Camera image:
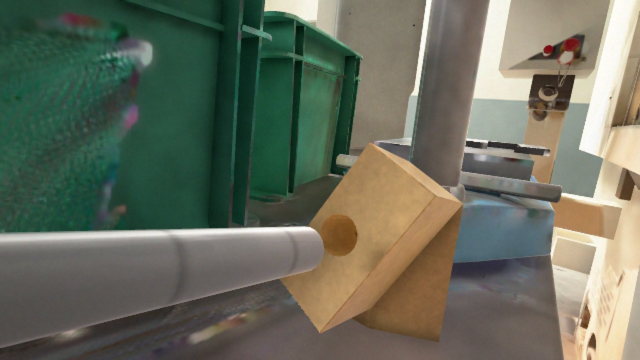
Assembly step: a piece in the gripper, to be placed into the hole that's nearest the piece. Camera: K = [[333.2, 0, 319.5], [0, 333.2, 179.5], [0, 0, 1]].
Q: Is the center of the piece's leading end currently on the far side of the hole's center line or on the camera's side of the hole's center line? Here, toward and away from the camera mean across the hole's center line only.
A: Far side

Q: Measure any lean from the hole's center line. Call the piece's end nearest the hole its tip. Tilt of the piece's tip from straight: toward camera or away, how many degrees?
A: Away, 4°

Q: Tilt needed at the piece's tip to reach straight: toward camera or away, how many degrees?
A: Toward, 4°
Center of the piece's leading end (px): (306, 248)
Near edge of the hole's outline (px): (357, 233)
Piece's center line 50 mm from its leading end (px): (90, 277)
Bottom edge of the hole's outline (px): (340, 256)
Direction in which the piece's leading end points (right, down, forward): [0.48, 0.11, 0.87]
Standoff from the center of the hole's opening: 16 mm
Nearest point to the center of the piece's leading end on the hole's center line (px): (307, 236)
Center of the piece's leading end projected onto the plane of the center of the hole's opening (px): (337, 245)
